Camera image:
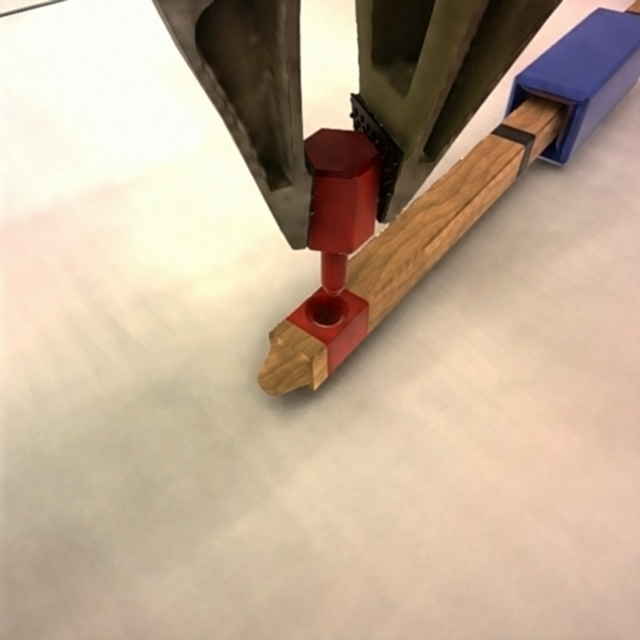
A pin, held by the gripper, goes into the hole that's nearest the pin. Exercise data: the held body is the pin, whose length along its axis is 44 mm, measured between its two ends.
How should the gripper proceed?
Shift the pin 1.9 mm left and 2.6 mm to the far side. Then slide it straight in.
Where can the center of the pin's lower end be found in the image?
(333, 293)
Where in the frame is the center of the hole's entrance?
(326, 310)
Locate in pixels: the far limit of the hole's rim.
(326, 295)
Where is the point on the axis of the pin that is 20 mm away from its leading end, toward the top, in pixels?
(334, 237)
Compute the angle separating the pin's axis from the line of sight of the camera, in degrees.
42
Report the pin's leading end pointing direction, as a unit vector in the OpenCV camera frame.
[0.00, 0.63, 0.77]
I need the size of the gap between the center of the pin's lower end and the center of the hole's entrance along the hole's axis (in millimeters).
9.8
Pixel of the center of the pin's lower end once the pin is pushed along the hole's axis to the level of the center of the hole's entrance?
(333, 316)
